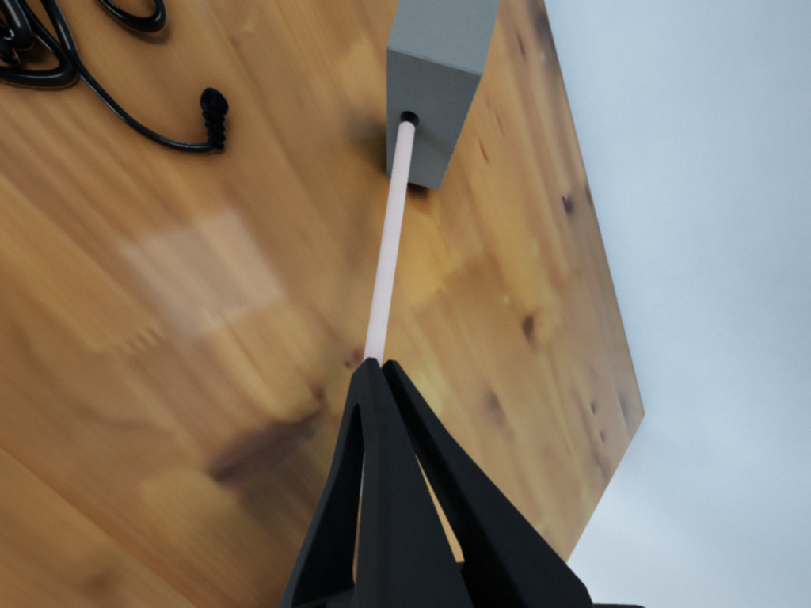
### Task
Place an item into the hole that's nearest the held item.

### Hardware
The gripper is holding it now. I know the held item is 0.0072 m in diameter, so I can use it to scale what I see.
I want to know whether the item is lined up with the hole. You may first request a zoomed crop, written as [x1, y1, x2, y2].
[360, 90, 460, 190]
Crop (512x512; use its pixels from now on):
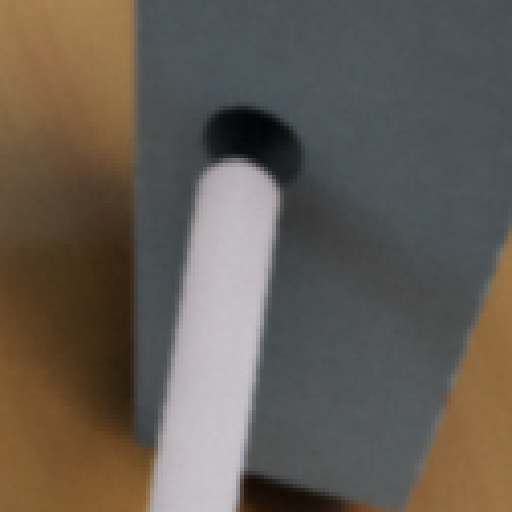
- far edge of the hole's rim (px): [244, 183]
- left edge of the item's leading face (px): [199, 179]
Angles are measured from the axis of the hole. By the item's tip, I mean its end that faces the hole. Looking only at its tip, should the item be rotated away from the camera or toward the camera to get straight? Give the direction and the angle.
Toward the camera, 5°
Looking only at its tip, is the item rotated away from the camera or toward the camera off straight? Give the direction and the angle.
Away from the camera, 5°
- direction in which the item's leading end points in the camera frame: [0.13, -0.98, 0.18]
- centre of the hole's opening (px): [253, 148]
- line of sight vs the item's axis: 48 deg
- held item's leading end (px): [239, 189]
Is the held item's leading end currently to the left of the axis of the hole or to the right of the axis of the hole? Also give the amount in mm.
0.2 mm left
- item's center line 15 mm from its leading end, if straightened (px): [198, 346]
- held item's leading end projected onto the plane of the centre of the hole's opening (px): [245, 166]
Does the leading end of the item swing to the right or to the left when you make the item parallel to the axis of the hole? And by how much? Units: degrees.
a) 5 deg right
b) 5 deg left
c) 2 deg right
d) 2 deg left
a
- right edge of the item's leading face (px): [279, 200]
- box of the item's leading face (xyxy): [199, 156, 280, 221]
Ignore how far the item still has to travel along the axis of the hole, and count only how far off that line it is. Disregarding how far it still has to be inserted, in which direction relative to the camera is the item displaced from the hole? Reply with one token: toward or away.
away
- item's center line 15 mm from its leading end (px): [217, 341]
